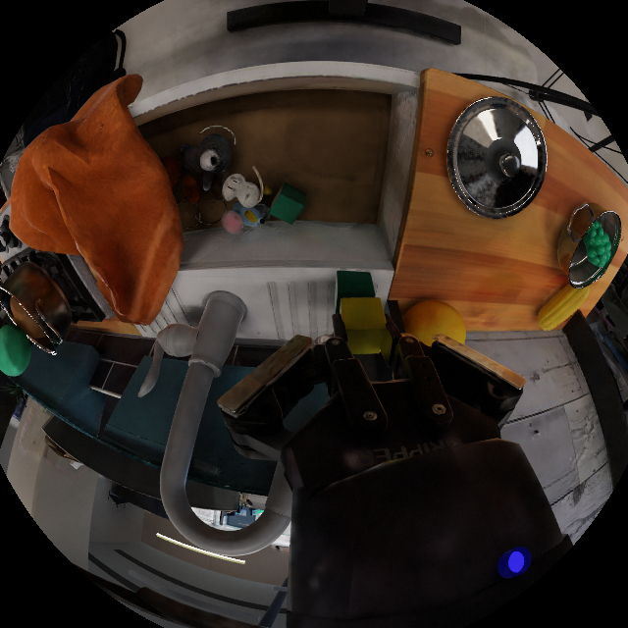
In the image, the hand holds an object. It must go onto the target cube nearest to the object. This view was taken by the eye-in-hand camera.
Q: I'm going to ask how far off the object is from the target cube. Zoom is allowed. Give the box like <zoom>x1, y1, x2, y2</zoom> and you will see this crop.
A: <zoom>300, 250, 420, 370</zoom>
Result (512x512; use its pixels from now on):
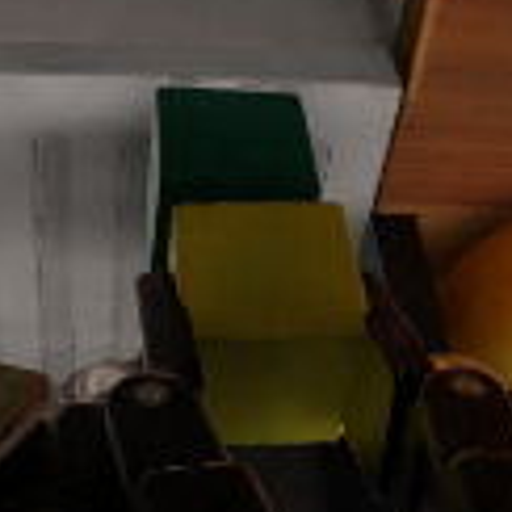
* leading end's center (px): (250,260)
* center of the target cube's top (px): (233,243)
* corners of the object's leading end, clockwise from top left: (172,199), (344,198), (317,313), (164,316)
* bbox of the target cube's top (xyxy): [148, 181, 324, 297]
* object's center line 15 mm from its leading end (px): (260,326)
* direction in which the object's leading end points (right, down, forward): [0.01, -0.74, 0.67]
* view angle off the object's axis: 48 deg
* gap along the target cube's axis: 10.8 mm
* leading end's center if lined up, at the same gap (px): (237,286)
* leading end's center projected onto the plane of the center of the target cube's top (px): (245,217)
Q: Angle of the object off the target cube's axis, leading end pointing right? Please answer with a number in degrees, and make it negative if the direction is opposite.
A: -2
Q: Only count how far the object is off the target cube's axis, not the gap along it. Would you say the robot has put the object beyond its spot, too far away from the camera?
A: No
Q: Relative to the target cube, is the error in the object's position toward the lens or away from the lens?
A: Toward the lens
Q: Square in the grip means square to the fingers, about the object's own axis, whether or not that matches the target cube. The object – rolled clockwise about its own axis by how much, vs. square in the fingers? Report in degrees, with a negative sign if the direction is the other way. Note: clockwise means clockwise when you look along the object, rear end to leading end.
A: -1
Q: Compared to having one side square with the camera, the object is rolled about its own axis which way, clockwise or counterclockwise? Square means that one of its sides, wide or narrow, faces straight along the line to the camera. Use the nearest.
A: clockwise
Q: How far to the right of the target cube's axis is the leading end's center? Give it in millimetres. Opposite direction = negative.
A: 2.8
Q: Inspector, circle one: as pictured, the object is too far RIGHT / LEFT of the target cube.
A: Right
